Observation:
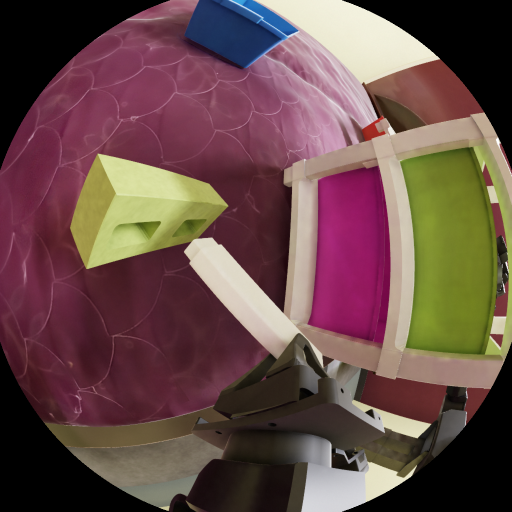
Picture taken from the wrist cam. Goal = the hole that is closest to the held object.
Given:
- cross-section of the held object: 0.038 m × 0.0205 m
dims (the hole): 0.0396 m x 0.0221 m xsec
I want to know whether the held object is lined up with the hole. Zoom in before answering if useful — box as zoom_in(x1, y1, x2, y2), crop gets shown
zoom_in(110, 200, 290, 380)
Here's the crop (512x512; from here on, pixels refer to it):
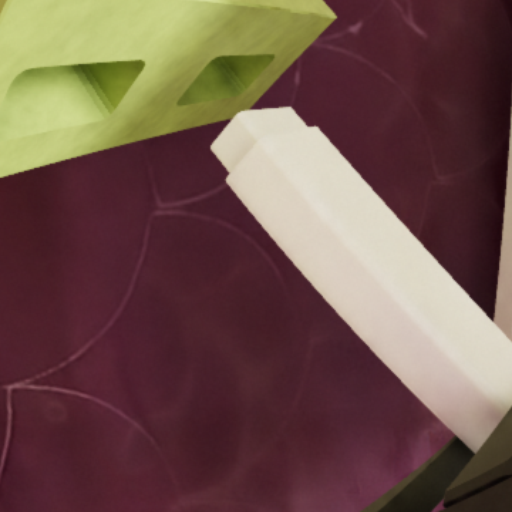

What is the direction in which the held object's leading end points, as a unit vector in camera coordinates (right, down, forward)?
[-0.67, -0.74, 0.07]

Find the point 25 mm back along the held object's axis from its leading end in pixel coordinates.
x=302, y=185

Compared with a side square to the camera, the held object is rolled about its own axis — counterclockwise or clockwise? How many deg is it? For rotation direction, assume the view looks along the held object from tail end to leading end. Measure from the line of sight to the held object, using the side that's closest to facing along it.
27° counterclockwise

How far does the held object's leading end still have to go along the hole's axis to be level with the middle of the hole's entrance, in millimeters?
18.0 mm

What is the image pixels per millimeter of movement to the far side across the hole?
1.0

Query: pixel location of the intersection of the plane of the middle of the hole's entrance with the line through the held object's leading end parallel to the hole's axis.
x=220, y=84

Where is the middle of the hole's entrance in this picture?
x=228, y=78

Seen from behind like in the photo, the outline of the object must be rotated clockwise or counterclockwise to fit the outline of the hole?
counterclockwise

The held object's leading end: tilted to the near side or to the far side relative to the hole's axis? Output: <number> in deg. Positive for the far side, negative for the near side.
4

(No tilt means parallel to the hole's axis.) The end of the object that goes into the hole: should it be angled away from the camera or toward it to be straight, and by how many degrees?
Toward the camera, 4°

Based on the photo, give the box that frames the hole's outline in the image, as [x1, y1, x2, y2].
[172, 54, 278, 107]

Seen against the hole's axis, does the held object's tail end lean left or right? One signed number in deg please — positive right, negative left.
1

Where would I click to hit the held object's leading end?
x=252, y=126

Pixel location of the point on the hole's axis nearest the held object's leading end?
x=261, y=119

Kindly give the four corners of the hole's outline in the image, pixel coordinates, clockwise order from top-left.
x=214, y=56, x=278, y=54, x=240, y=95, x=172, y=107
